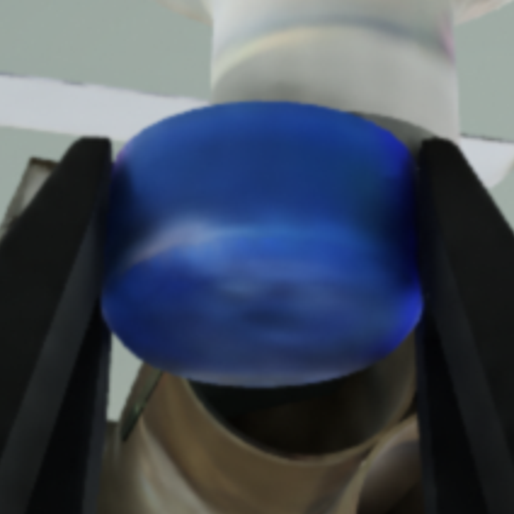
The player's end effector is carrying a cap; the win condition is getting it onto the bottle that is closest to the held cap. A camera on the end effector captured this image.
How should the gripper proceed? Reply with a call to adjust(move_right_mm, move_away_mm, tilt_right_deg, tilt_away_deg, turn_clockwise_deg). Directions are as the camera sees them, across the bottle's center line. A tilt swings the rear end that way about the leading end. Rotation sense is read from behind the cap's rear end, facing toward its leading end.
adjust(6.4, 3.2, 0, 0, 0)

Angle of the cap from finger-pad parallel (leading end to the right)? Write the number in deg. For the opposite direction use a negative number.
+0.3

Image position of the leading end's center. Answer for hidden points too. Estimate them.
(266, 179)

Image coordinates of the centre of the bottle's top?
(334, 176)

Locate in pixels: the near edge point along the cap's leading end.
(264, 100)

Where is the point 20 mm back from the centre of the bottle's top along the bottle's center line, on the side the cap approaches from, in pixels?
(335, 374)

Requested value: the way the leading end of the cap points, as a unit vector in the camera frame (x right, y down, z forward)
[-0.04, -0.82, 0.57]

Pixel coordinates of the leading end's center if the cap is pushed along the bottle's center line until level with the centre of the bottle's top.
(266, 160)

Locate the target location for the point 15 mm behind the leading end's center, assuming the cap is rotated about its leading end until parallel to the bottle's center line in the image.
(263, 329)
